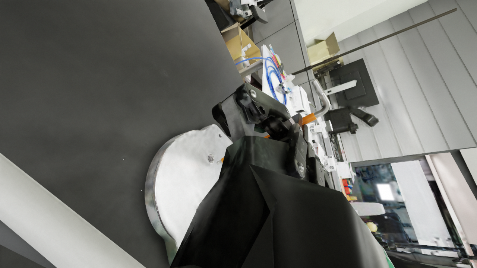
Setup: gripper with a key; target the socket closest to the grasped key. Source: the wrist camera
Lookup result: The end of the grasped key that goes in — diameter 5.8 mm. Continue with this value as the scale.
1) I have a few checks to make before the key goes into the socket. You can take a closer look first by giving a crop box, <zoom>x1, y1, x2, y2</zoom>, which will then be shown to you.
<zoom>180, 110, 280, 210</zoom>
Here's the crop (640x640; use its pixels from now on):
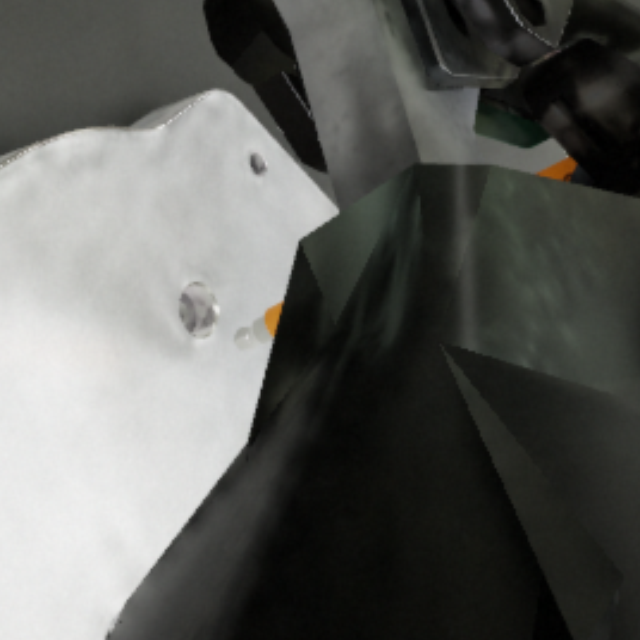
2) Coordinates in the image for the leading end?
(239, 341)
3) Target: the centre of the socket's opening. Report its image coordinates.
(199, 310)
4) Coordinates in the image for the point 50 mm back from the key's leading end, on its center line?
(414, 255)
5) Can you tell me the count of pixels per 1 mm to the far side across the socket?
3.0
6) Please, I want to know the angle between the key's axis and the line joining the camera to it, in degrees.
49°
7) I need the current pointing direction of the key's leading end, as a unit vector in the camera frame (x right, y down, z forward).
[-0.75, 0.43, 0.50]
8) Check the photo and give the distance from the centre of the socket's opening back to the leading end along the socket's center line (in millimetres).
12.4 mm
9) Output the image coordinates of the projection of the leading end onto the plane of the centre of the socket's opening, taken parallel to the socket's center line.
(198, 349)
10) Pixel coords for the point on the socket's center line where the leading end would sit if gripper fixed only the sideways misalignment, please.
(240, 301)
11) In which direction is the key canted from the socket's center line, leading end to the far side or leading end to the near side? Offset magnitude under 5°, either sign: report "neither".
neither
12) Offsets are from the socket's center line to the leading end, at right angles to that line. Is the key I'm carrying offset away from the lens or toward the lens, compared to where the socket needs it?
It's offset toward the lens.
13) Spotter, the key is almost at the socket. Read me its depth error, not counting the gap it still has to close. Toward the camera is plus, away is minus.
+2.6 mm
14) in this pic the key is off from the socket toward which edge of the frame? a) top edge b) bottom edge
b
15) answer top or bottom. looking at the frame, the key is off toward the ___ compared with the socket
bottom
